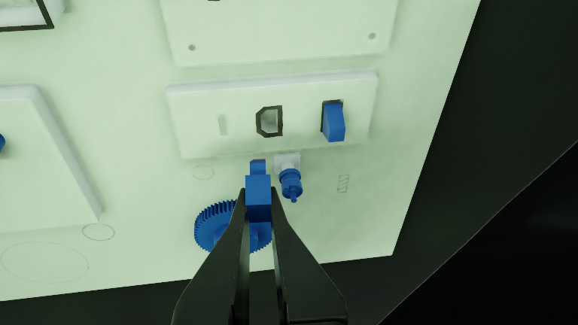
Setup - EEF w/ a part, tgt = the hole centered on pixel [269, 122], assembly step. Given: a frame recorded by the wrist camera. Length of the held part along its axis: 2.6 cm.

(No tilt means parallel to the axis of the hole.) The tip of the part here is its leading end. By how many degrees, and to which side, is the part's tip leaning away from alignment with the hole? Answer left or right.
4 degrees, right
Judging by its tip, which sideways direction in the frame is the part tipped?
Right
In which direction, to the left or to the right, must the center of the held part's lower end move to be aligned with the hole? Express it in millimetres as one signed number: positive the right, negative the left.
+9.6
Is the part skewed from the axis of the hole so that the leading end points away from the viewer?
no
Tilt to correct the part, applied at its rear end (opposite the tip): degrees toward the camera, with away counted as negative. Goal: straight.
13°
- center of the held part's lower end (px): (257, 167)
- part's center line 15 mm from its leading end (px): (258, 193)
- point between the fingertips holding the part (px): (260, 196)
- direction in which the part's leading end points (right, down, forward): [-0.06, -0.85, 0.52]
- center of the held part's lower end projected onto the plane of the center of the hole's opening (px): (252, 123)
